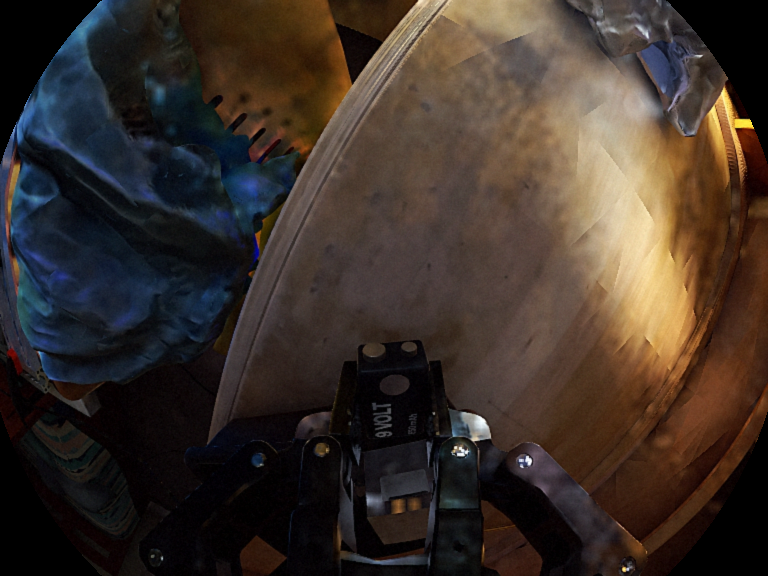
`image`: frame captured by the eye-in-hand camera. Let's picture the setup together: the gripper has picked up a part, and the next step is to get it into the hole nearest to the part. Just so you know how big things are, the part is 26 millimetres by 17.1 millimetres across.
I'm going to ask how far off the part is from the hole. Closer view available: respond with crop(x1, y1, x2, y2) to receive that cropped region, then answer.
crop(260, 286, 550, 576)
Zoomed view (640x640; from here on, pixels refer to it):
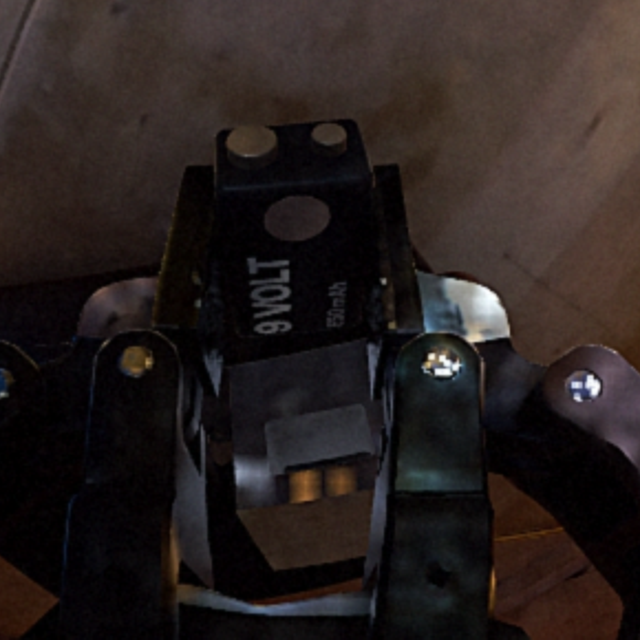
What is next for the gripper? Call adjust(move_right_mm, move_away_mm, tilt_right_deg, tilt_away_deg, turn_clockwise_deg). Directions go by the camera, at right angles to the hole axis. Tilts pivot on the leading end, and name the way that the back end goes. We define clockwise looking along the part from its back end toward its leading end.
adjust(-2.9, -6.1, -6, 9, -1)
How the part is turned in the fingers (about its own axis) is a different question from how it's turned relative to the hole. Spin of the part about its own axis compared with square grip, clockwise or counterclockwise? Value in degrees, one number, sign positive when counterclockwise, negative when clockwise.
+7
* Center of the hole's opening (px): [318, 439]
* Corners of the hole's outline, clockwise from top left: [264, 421], [363, 402], [376, 456], [269, 476]
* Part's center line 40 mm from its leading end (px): [291, 171]
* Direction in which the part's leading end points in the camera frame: [0.04, 0.89, 0.45]
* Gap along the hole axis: 49 mm
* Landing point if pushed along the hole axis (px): [324, 418]
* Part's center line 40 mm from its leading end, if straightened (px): [260, 155]
